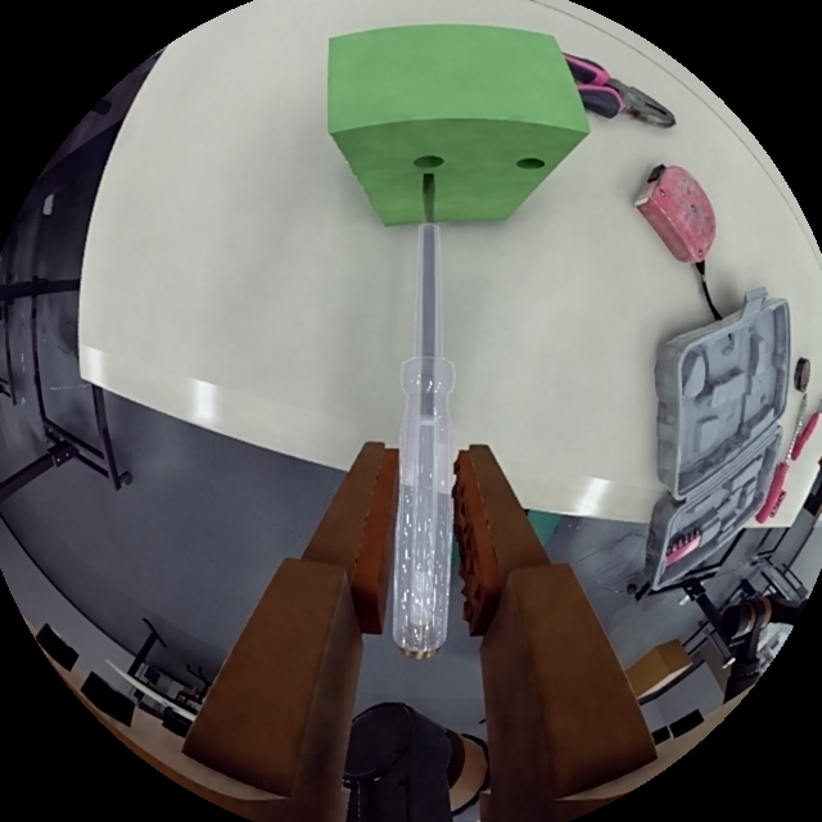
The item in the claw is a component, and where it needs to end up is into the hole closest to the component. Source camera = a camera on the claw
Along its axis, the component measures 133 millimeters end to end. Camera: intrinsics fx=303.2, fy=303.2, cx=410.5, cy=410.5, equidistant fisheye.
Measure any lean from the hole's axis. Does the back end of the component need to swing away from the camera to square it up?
Yes
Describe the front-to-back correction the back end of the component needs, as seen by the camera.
Leaning away from the camera
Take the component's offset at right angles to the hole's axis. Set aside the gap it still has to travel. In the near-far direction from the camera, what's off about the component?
It's too far from the camera.
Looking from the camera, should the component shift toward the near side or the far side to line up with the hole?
Near side
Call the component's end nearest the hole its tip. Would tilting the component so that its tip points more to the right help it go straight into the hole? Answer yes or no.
no
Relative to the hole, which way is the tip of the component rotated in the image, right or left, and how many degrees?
Right, 3.6 degrees
